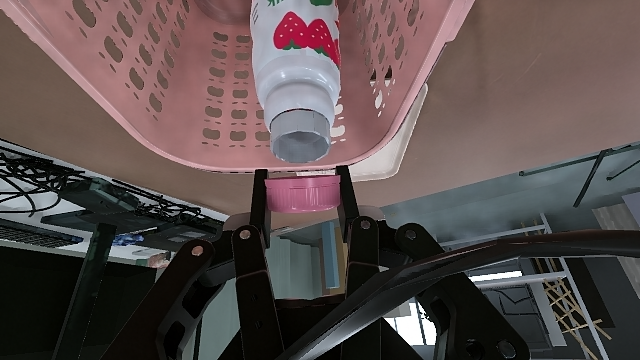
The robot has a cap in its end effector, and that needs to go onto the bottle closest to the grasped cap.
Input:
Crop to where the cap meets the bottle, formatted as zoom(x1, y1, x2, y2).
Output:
zoom(230, 110, 360, 240)
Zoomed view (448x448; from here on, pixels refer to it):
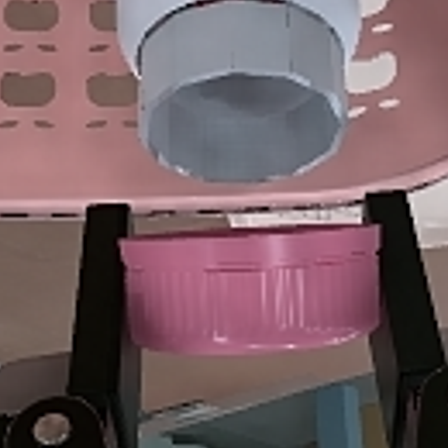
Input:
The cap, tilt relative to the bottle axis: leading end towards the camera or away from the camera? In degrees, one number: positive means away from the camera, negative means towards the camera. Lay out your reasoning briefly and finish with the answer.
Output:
If it were straight, the cap would be seen about 63° from end-on
It's seen about 92° from end-on
Its tail end leans 92 - 63 = 29° away from the camera, so its leading end points towards the camera
Answer: -29
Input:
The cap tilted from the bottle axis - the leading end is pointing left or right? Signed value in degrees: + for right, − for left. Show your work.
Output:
Leading end at [250, 230]
10 mm back along its center line: [253, 294]
If it were straight, that would be at [253, 289]
The difference has a component of 0.7 px right
At about 6.54 px/mm, that's 0.7 / 6.54 = 0.1 mm
Its tail end leans asin(0.1 / 10) = 1° that way, so its leading end points left
Answer: -1
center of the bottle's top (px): [244, 132]
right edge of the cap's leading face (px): [378, 223]
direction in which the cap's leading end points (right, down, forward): [-0.05, -1.00, -0.05]
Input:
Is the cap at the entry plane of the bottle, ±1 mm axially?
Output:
no
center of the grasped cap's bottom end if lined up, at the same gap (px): [248, 231]
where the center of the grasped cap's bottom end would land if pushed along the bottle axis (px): [245, 131]
